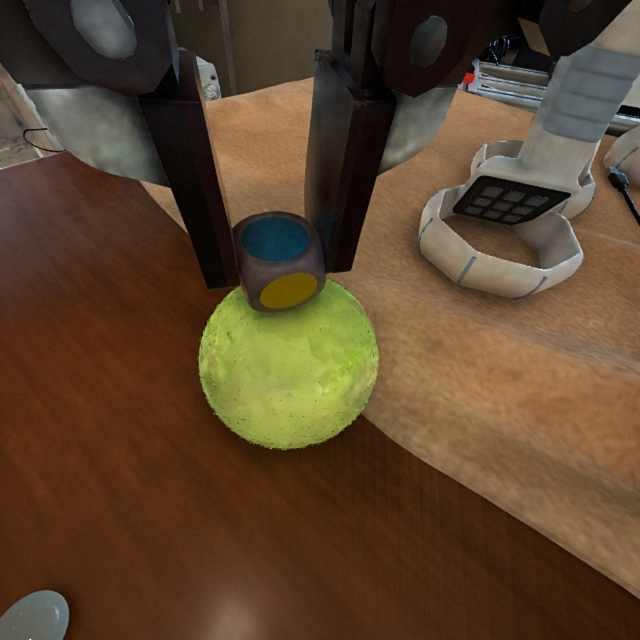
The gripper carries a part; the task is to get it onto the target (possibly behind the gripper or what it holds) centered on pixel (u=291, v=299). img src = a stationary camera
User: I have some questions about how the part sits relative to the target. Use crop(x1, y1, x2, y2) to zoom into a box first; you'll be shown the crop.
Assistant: crop(200, 180, 350, 330)
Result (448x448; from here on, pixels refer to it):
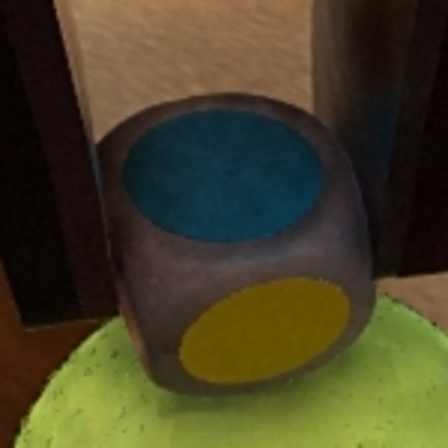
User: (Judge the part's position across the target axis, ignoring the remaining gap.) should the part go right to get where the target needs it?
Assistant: yes
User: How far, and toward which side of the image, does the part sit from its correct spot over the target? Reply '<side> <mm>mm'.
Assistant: left 3.8mm
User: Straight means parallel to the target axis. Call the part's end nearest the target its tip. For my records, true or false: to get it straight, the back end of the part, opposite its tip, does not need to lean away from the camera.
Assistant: False
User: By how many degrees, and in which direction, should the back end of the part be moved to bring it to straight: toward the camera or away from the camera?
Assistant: 7.7°, away from the camera
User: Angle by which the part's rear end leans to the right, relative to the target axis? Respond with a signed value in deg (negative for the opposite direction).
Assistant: 0.8
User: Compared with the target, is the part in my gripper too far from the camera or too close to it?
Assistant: It's too far from the camera.
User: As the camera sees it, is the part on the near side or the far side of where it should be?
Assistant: the far side
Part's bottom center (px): [233, 314]
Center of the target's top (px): [273, 356]
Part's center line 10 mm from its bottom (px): [231, 245]
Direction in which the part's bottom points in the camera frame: [-0.10, 0.49, 0.86]
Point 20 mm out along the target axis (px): [274, 190]
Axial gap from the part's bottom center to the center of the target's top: 3.1 mm
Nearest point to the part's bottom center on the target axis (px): [274, 334]
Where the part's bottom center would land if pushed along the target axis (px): [234, 336]
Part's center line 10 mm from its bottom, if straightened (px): [229, 234]
